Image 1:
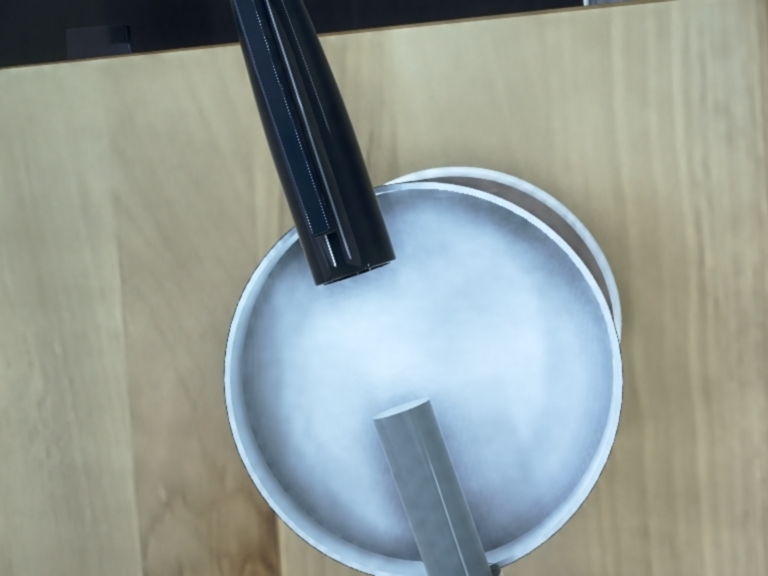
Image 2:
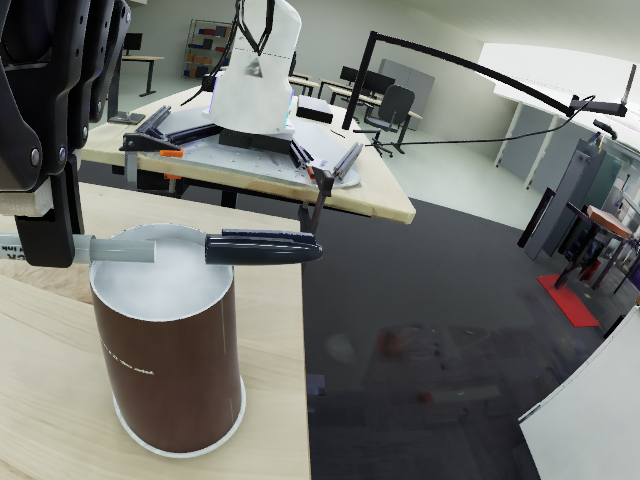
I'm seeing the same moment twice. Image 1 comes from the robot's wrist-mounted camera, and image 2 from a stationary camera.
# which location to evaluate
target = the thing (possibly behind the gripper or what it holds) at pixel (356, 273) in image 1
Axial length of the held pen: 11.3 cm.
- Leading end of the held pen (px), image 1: (401,408)
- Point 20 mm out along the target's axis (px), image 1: (400,405)
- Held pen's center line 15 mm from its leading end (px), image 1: (435,505)
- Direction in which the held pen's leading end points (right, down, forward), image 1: [-0.33, -0.94, 0.03]
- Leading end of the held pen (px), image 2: (155,252)
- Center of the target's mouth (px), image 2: (205,249)
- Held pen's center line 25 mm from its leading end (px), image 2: (97,250)
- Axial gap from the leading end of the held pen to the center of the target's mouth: 0.0207 m
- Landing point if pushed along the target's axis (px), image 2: (205,253)
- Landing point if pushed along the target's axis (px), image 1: (356,274)

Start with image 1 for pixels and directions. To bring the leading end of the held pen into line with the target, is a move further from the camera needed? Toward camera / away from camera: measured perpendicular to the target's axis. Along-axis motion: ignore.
No

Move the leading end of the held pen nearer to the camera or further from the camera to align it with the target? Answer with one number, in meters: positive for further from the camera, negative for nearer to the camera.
-0.0025

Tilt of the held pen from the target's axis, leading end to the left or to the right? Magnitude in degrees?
Left, 1°
